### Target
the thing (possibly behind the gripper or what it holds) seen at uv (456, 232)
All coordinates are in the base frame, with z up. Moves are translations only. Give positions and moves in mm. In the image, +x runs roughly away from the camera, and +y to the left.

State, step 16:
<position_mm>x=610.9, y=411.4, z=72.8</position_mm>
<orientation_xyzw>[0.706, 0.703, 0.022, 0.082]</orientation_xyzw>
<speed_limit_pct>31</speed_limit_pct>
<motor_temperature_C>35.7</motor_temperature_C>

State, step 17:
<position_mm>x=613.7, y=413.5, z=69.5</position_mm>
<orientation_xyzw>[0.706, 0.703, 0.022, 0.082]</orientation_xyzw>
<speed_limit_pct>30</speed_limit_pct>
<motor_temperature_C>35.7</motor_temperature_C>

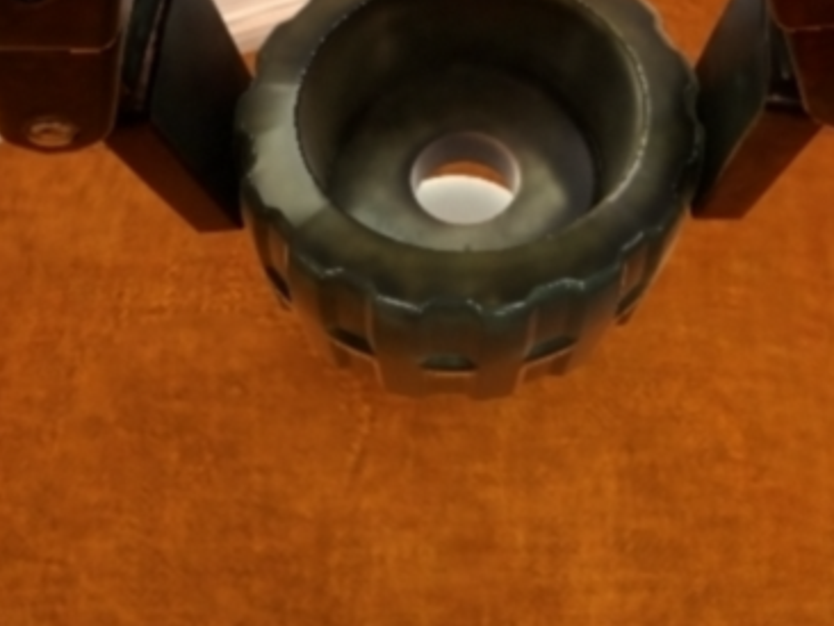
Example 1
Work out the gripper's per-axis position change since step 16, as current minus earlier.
x=2.8, y=2.1, z=-3.3
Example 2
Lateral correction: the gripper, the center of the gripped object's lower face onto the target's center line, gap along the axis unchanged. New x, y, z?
x=615.9, y=414.0, z=69.5
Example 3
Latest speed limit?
30%
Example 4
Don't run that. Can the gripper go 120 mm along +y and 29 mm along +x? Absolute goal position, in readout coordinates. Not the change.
x=642.7, y=533.5, z=69.5
